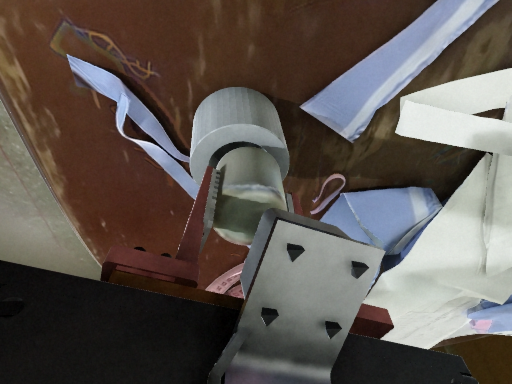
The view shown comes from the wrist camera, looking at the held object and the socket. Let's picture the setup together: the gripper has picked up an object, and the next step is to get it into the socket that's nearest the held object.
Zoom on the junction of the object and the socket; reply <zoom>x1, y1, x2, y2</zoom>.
<zoom>180, 100, 330, 250</zoom>
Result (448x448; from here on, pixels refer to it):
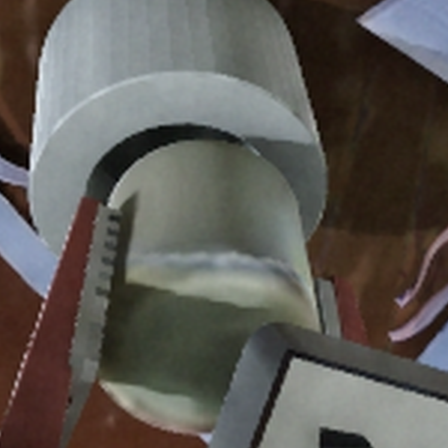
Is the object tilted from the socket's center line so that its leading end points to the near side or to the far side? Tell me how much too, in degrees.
far side, 11°
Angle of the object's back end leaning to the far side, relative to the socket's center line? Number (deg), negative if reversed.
-11
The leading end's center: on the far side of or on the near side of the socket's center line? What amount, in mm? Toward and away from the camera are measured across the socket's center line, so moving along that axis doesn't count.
far side, 0.2 mm
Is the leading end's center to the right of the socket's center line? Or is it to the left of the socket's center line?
right
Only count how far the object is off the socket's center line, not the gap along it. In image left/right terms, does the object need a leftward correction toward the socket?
Yes
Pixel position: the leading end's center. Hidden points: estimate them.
[203, 223]
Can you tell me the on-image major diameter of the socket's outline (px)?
191 px
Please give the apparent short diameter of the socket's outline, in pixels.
146 px
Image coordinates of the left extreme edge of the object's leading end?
[107, 229]
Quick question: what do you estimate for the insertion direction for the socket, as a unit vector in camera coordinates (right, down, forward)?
[-0.09, -0.70, 0.70]
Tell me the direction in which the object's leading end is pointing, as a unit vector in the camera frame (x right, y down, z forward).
[-0.03, -0.56, 0.83]
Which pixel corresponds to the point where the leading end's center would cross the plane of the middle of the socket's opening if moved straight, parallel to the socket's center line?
[200, 201]
